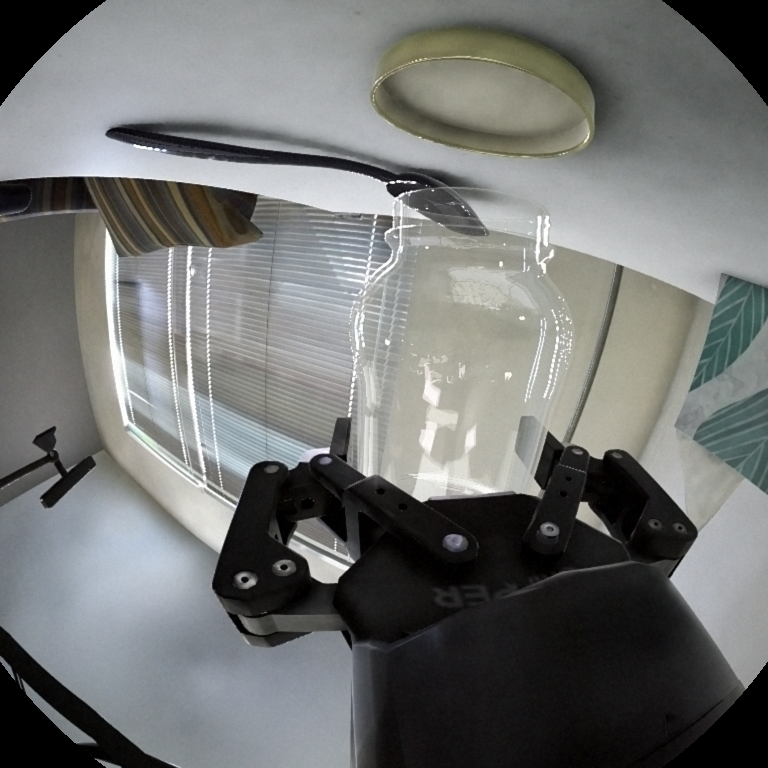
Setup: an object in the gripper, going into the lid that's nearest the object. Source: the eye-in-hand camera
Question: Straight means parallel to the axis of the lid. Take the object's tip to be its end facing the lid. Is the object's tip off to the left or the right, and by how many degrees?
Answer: The left, 6°
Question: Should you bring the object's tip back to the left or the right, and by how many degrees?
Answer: The right, 6°
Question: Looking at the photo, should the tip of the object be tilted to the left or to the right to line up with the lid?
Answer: To the right.
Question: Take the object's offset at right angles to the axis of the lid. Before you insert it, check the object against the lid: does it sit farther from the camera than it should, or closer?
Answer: Farther
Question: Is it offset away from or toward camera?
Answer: Away
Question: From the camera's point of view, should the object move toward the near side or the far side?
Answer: Toward the near side.
